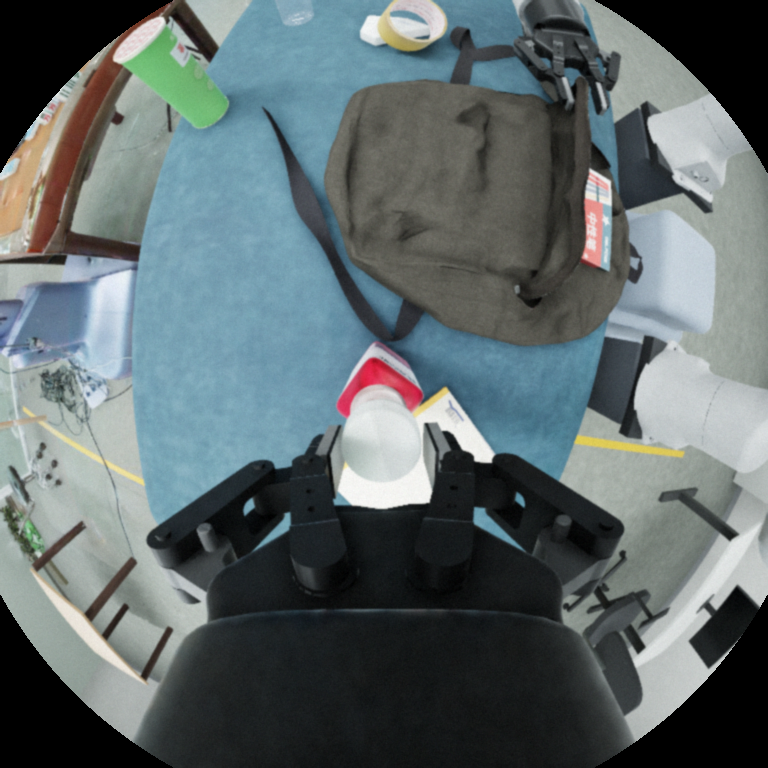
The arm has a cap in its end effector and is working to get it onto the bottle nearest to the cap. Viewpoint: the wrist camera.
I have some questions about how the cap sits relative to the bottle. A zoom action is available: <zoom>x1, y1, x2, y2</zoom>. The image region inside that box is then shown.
<zoom>320, 370, 470, 520</zoom>
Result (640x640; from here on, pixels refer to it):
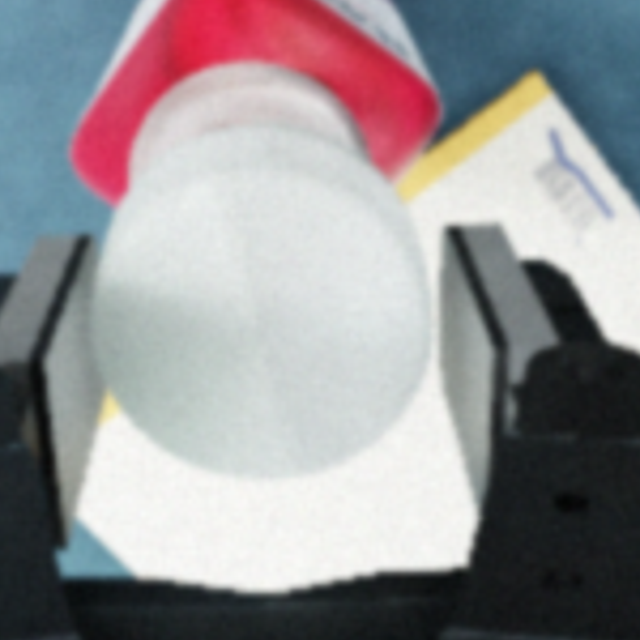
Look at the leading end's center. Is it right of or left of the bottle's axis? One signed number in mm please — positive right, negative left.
2.1
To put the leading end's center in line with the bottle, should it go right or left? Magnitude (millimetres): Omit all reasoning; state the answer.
left, 2.1 mm
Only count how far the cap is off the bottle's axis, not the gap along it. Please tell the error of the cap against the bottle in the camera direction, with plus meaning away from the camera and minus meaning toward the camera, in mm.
-4.7 mm
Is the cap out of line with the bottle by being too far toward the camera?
Yes
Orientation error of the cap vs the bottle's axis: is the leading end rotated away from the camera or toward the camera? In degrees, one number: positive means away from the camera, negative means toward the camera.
0
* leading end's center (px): x=264, y=275
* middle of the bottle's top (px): x=249, y=224
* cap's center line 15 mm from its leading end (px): x=263, y=324
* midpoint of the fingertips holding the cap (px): x=270, y=321
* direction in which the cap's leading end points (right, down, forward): [0.00, -0.23, 0.97]
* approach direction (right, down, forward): [-0.01, -0.23, 0.97]
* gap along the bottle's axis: 30.6 mm
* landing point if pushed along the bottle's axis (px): x=263, y=195
